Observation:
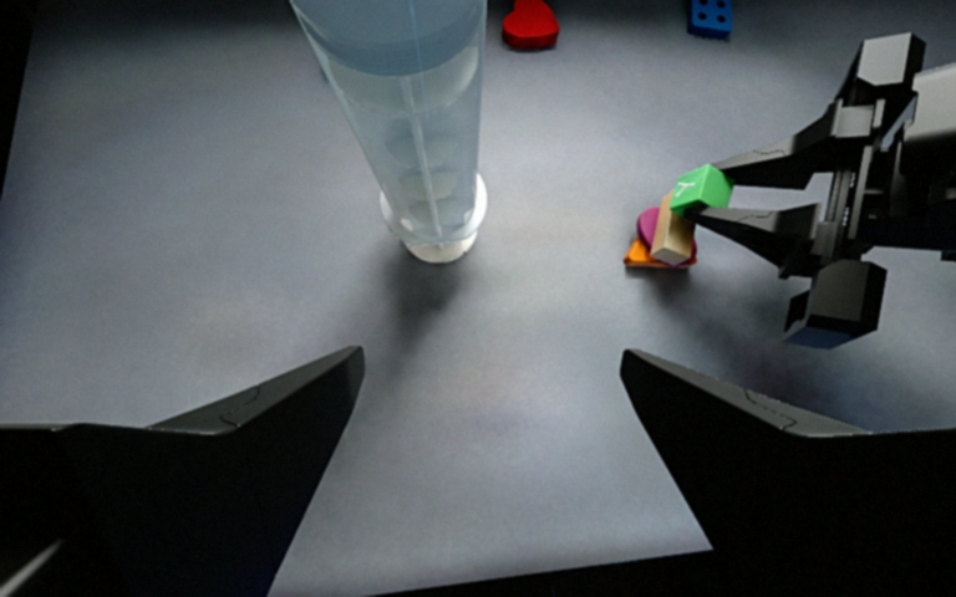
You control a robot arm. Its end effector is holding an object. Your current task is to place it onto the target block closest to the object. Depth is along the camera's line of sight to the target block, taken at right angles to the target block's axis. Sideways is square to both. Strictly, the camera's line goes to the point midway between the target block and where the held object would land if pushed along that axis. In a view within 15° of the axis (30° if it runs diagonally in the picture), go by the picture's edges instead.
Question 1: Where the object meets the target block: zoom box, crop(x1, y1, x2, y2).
crop(580, 130, 770, 320)
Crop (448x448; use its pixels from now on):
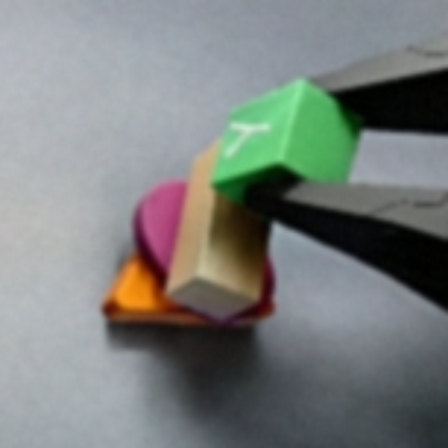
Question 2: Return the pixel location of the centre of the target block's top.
(244, 214)
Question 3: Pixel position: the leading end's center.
(248, 166)
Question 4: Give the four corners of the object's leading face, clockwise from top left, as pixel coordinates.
(230, 108), (289, 146), (267, 222), (206, 187)
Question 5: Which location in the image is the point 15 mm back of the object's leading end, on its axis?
(290, 152)
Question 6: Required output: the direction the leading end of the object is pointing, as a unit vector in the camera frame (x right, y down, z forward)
[-0.28, 0.02, 0.96]
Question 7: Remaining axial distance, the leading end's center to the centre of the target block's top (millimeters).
9.0 mm
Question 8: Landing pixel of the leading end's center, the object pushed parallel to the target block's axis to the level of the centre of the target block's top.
(232, 179)
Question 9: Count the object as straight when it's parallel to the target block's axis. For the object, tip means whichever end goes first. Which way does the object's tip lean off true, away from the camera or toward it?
Toward
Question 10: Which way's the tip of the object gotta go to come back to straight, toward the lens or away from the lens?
Away
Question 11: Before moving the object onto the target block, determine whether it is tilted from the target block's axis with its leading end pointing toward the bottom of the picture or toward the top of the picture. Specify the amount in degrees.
Up, 16.6°
